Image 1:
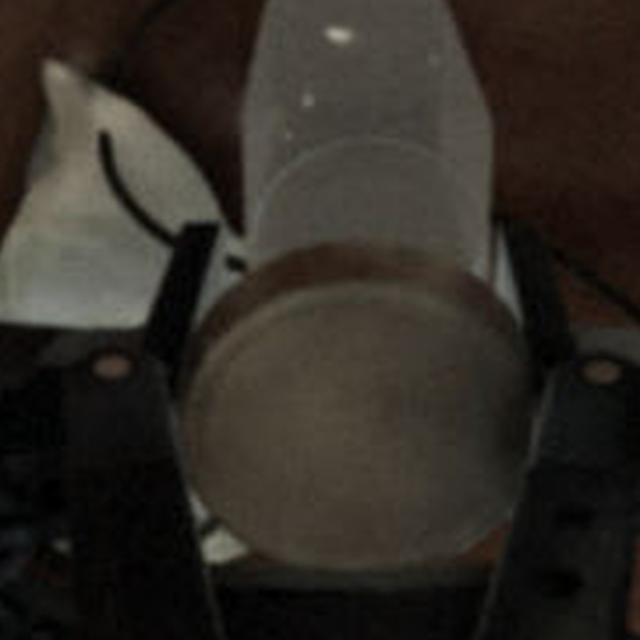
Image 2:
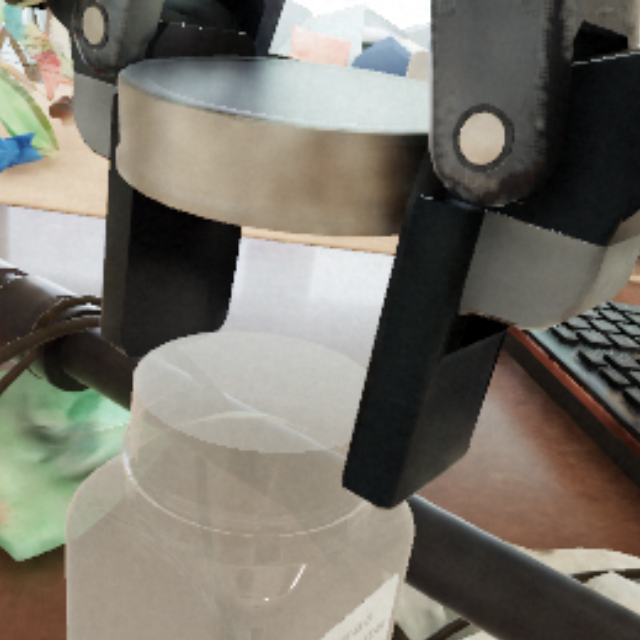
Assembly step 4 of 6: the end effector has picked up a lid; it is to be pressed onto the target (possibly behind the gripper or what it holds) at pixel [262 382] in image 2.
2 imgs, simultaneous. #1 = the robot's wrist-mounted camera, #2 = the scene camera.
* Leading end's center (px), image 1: (359, 398)
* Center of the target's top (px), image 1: (371, 282)
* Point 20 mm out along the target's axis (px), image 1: (373, 352)
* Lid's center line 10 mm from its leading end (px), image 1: (359, 440)
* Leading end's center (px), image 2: (303, 175)
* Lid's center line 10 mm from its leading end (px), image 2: (311, 92)
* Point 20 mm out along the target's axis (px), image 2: (280, 252)
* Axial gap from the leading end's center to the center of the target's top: 30.8 mm
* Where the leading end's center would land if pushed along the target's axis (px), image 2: (273, 388)
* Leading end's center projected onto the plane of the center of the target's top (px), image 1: (358, 283)
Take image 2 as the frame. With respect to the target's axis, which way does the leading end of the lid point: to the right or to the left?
Right
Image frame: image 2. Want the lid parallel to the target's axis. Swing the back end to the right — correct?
Yes
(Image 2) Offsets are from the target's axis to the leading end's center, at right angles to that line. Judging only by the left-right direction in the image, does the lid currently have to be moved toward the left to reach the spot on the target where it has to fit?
Yes
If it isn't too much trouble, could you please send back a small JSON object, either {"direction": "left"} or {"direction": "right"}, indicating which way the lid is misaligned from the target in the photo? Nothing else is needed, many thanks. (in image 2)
{"direction": "right"}
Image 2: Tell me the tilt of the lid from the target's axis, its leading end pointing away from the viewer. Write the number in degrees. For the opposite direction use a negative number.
3
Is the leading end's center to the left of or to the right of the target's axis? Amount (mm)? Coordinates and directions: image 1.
2.1 mm left
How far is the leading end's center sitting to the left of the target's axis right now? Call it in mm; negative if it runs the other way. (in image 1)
2.1
